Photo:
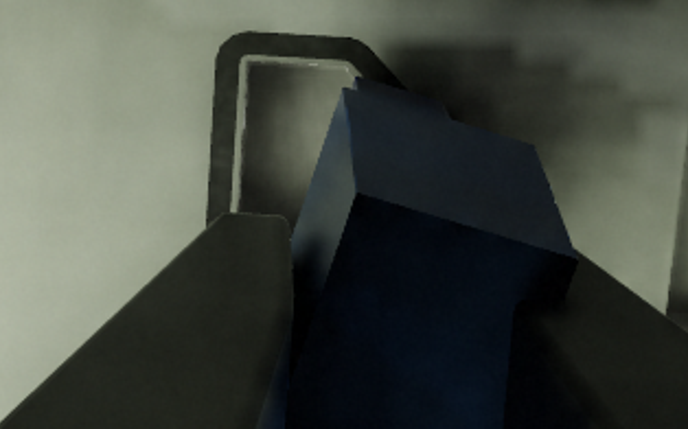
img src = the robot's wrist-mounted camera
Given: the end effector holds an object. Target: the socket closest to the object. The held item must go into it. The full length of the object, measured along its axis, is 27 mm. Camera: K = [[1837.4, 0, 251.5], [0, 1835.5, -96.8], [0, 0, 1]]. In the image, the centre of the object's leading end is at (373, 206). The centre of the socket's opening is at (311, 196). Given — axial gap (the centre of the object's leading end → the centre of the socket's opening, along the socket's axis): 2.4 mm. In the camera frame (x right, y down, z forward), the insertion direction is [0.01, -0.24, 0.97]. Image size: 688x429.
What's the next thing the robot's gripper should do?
Shift the object 0.0041 m to the left. Then slide it straight in.
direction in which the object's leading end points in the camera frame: [0.00, -0.23, 0.97]
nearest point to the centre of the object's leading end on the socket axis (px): (312, 211)
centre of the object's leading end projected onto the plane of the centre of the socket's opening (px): (371, 192)
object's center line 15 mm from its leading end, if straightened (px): (388, 309)
